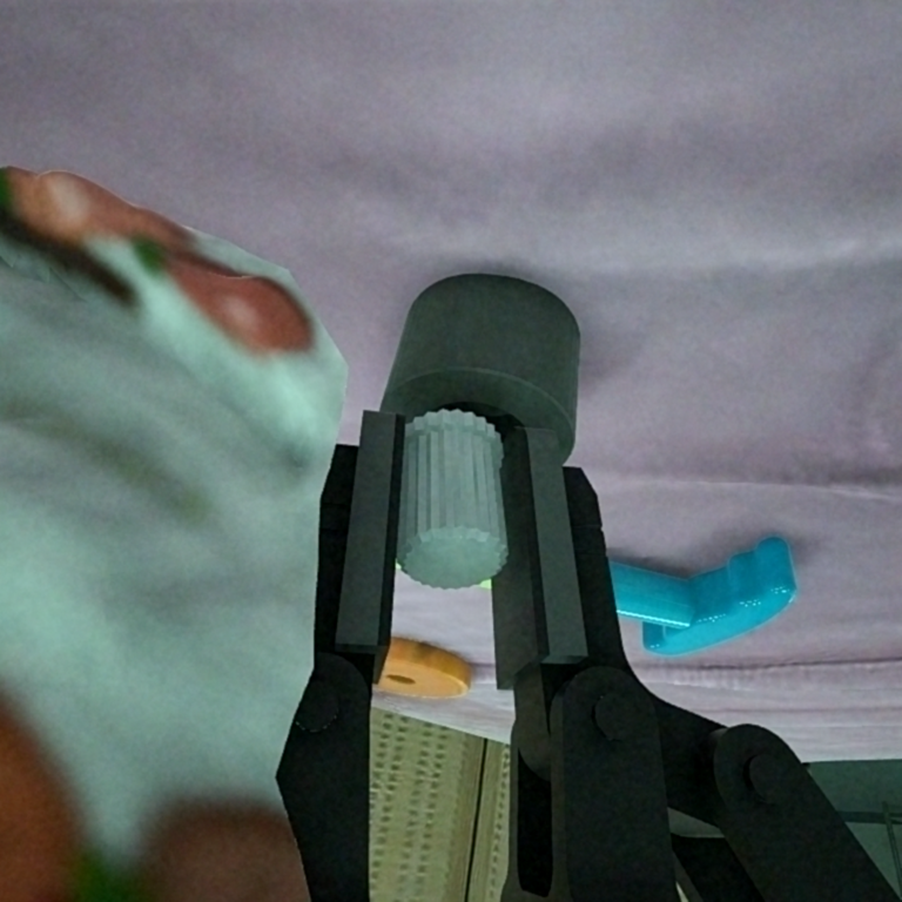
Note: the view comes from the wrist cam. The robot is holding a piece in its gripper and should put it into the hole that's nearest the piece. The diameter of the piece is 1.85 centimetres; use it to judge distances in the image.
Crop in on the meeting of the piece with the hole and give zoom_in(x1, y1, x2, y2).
zoom_in(230, 240, 690, 700)
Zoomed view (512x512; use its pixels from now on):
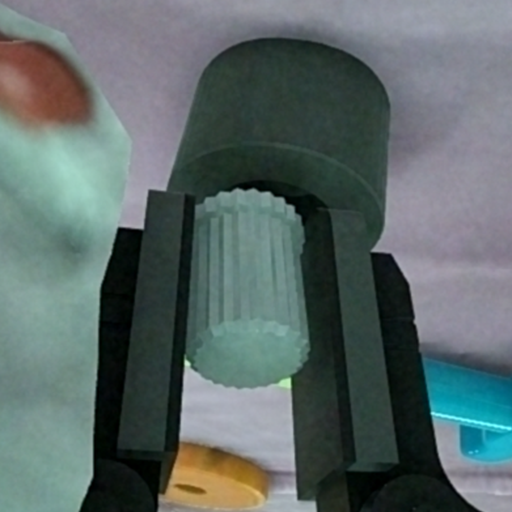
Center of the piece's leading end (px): (243, 232)
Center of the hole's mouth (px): (272, 219)
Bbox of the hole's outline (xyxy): [212, 180, 334, 253]
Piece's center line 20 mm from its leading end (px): (246, 340)
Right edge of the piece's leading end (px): (302, 235)
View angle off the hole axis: 54 degrees
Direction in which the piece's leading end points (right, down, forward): [-0.03, -0.73, 0.68]
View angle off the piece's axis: 47 degrees
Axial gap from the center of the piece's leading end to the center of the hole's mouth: 10.2 mm
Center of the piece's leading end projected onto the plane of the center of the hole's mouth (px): (253, 181)
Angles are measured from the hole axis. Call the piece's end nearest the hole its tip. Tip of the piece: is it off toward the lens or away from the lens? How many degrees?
Away from the lens, 10°
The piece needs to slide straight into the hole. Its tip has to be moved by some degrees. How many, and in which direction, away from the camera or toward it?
10 degrees, toward the camera.
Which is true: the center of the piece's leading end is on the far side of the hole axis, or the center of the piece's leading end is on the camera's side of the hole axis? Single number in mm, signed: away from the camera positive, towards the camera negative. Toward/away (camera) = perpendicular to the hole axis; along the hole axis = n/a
-9.5
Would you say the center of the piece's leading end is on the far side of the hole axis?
No
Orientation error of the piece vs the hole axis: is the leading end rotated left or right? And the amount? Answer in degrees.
Left, 10 degrees
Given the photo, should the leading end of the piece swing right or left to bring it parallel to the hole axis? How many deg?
Right, 10 degrees
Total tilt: 14 degrees
